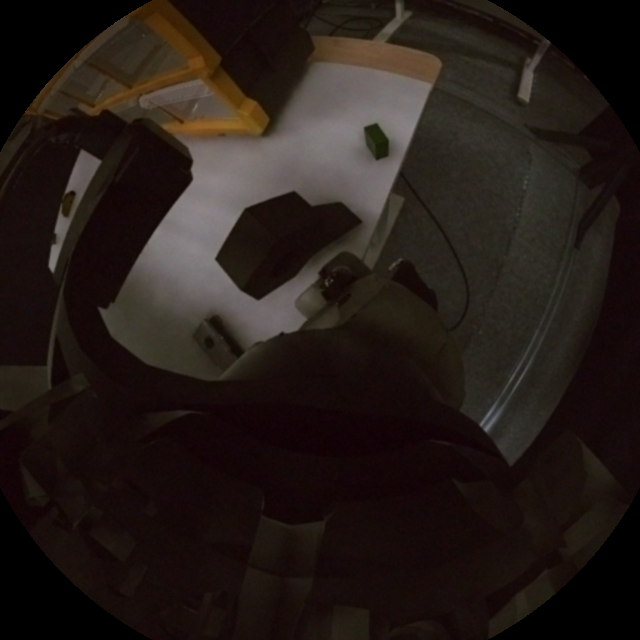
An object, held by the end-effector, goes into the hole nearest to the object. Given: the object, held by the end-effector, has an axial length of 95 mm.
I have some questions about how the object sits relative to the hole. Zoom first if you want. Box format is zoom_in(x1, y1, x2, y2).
zoom_in(240, 230, 340, 330)
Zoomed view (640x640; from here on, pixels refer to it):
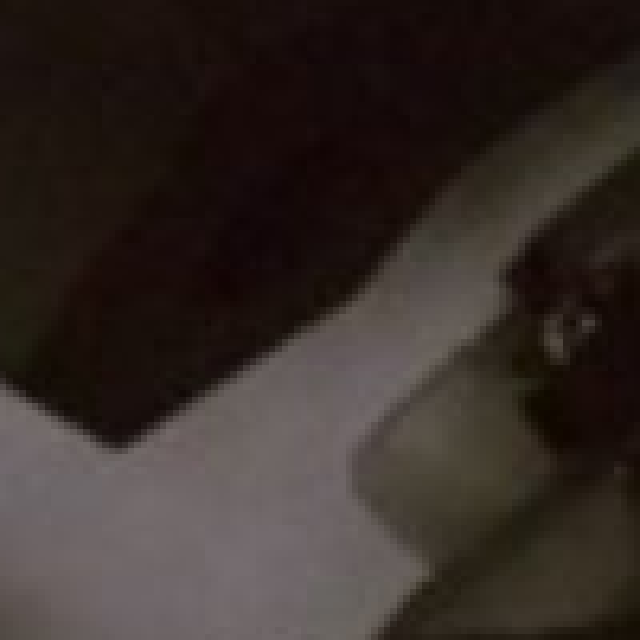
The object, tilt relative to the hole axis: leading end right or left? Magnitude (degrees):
Left, 0.4 degrees
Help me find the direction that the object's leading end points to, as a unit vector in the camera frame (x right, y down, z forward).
[-0.68, -0.72, -0.14]
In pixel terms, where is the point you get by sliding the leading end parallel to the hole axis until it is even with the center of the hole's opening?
(295, 231)
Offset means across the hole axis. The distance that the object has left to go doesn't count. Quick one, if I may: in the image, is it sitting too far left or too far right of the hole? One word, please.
left
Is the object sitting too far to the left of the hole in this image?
Yes
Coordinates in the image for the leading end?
(431, 376)
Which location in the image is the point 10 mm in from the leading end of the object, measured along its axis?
(499, 448)
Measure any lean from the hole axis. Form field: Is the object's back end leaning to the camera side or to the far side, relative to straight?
The back end leans 12.7° to the far side.
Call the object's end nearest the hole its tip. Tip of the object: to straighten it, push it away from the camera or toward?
Away
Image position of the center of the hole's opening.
(307, 208)
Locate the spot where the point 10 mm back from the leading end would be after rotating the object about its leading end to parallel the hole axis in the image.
(498, 448)
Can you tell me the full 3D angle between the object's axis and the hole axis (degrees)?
12.7 degrees
